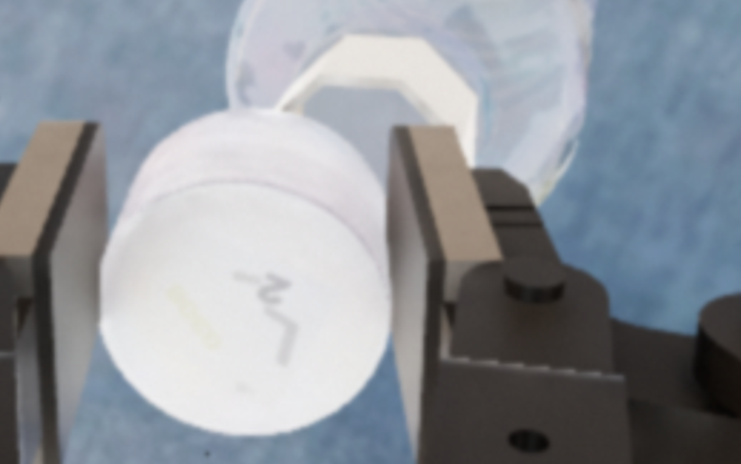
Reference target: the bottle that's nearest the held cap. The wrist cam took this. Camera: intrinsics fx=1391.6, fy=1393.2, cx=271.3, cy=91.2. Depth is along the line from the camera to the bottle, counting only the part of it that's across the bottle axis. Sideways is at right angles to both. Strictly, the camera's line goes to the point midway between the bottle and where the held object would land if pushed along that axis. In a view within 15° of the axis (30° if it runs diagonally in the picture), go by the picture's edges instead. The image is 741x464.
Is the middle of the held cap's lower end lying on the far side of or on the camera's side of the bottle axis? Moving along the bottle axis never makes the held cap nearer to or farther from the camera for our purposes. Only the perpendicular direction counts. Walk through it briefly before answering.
Leading end at [258, 226], bottle at [358, 172]
Gap along the axis ≈ 8.9 mm
Pushed straight on, it lands at [275, 199]
Its miss has a component of 64.1 px away from the camera
Scale that way ≈ 7.03 px/mm
Offset = 64.1 / 7.03 = 9.1 mm
Answer: far side
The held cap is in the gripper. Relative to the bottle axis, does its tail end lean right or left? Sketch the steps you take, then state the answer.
Leading end at [258, 226]
20 mm back along its center line: [242, 309]
If it were straight, that would be at [214, 297]
The difference has a component of 29.8 px right
At about 8.99 px/mm, that's 29.8 / 8.99 = 3.3 mm
Its tail end leans asin(3.3 / 20) = 9° that way, so its leading end points left
Answer: right
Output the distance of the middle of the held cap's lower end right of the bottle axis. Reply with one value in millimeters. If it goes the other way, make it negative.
-7.6
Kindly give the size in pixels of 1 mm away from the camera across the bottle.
7.2
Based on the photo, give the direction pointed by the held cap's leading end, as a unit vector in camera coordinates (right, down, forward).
[0.08, -0.37, 0.92]
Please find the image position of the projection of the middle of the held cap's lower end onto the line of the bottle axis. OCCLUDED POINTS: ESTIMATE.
[345, 198]
